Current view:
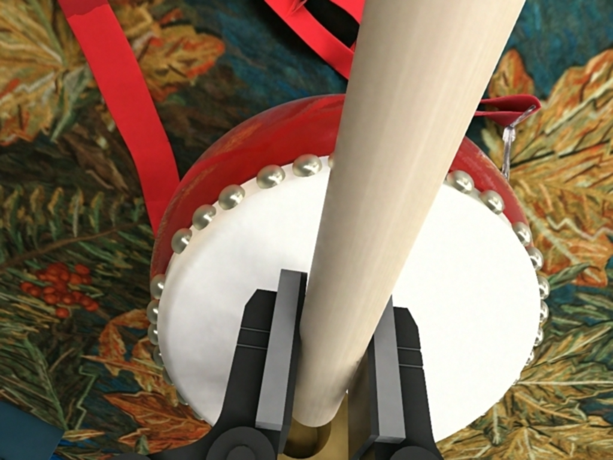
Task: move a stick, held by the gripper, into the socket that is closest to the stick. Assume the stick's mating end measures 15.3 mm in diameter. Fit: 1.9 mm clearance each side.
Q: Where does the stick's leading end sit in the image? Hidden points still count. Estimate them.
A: (311, 401)
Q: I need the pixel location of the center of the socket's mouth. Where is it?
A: (299, 421)
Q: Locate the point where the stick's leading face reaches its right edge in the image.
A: (337, 401)
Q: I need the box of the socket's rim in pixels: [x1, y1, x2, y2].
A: [266, 387, 331, 458]
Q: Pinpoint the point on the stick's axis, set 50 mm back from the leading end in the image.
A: (346, 293)
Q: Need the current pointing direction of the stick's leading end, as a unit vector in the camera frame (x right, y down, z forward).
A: [-0.13, 0.72, 0.69]
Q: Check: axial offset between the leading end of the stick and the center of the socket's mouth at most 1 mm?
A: No
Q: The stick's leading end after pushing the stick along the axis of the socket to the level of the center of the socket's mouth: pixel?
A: (306, 407)
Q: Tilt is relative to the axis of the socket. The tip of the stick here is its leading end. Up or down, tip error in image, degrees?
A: Down 8°
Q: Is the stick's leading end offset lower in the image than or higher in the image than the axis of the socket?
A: Higher
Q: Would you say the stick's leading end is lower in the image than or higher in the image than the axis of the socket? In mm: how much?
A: Higher, 4 mm
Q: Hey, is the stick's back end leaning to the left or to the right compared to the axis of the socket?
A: Left
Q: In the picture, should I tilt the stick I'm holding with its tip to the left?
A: Yes
